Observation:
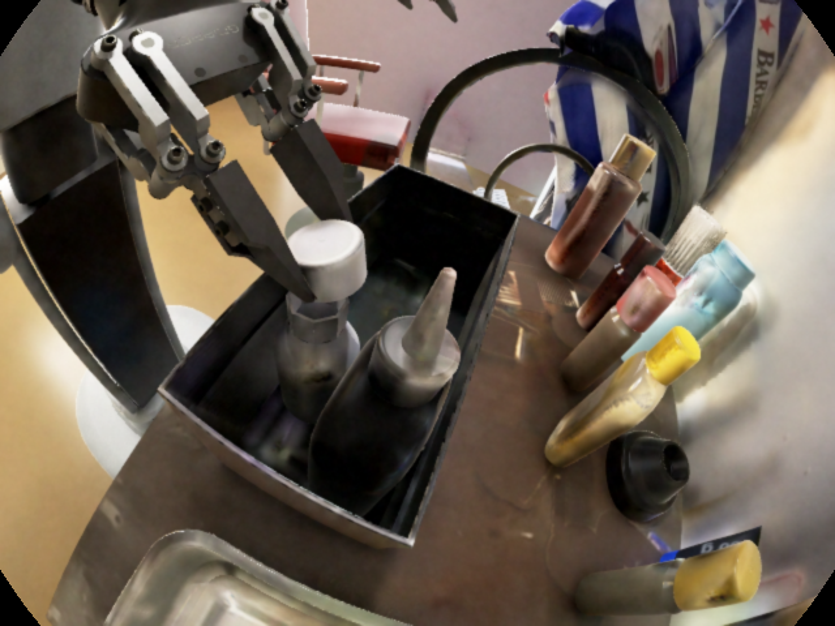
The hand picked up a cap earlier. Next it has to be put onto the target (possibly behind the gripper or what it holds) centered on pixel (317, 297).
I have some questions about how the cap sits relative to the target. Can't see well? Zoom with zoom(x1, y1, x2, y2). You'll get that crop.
zoom(250, 230, 390, 370)
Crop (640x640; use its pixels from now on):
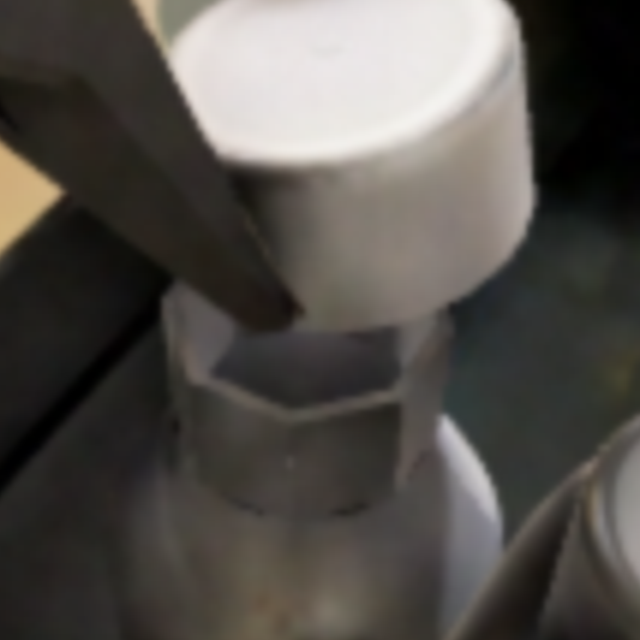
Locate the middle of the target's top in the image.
(304, 309)
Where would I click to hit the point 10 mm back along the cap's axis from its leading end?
(343, 131)
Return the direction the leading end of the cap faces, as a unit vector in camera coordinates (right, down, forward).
[0.00, 0.66, 0.75]
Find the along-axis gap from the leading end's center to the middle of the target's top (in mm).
6.3
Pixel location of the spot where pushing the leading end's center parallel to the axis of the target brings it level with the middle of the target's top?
(359, 259)
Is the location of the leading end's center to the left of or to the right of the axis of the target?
right
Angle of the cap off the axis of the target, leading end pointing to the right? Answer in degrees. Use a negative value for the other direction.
+13
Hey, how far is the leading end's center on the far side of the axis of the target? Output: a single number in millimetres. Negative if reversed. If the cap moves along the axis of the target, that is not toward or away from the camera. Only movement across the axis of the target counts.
+6.9
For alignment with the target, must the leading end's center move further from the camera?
no
